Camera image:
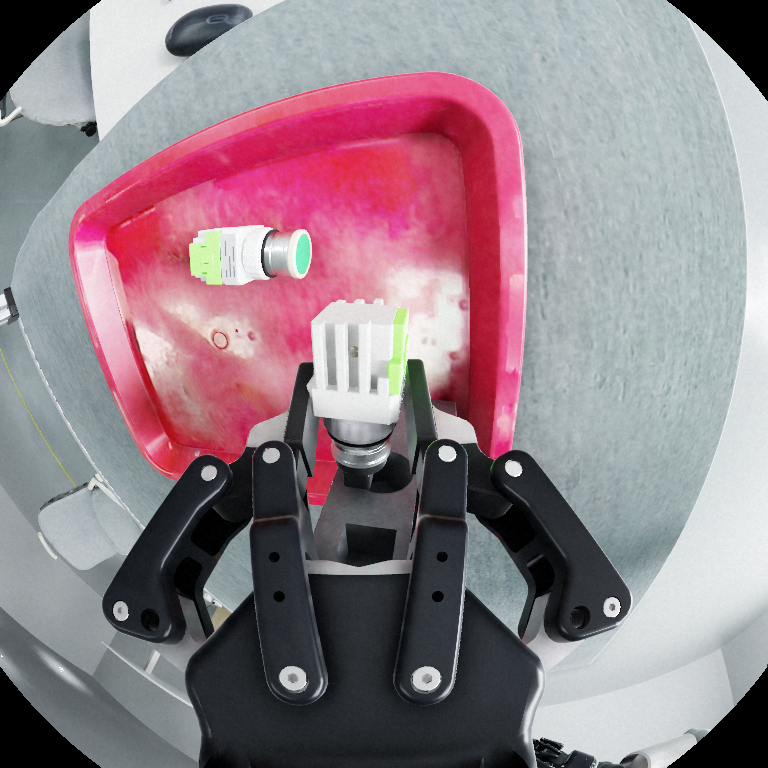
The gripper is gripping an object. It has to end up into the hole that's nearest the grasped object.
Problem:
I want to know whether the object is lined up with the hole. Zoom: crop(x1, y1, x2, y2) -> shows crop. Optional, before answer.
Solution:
crop(220, 250, 510, 540)
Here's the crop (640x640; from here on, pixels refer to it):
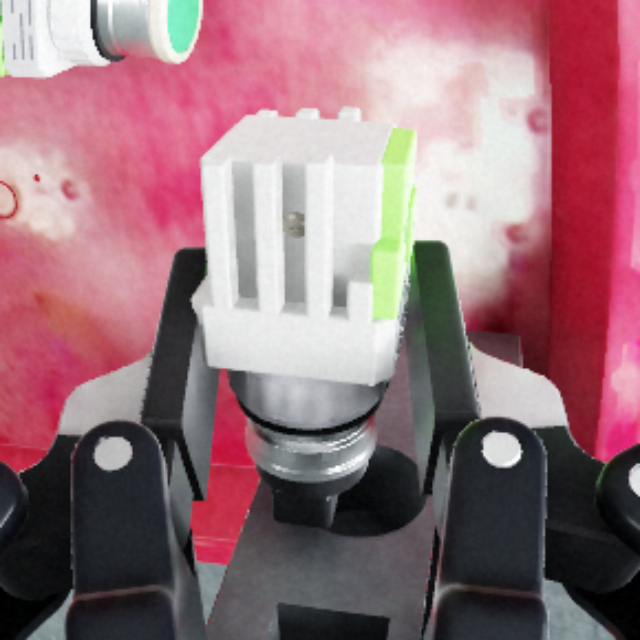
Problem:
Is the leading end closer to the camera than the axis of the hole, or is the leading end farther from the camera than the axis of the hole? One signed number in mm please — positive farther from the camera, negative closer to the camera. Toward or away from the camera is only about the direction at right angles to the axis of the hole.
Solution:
-3.5
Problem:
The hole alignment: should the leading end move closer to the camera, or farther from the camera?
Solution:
farther
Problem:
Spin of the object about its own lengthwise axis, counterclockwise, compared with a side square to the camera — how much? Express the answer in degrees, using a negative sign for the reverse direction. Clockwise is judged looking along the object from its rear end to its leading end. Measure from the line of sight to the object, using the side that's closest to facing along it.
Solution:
-12
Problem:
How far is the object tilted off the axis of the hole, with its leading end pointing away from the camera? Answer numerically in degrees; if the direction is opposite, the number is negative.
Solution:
1
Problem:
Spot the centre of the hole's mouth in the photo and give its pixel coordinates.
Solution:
(359, 486)
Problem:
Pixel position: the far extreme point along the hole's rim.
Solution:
(357, 442)
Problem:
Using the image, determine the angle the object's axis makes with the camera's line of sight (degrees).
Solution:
45°
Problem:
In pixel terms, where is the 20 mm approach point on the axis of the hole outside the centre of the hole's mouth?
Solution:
(361, 409)
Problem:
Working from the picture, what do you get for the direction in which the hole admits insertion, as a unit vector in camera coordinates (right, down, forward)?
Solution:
[-0.02, 0.88, 0.48]
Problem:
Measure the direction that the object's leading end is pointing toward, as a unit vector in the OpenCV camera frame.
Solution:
[-0.03, 0.87, 0.50]
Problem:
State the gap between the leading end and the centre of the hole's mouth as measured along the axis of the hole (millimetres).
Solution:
2.3 mm
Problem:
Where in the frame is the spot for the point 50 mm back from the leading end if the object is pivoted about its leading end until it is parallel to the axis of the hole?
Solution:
(307, 262)
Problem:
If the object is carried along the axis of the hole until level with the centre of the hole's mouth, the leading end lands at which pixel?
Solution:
(312, 498)
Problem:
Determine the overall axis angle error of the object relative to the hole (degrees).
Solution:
1°
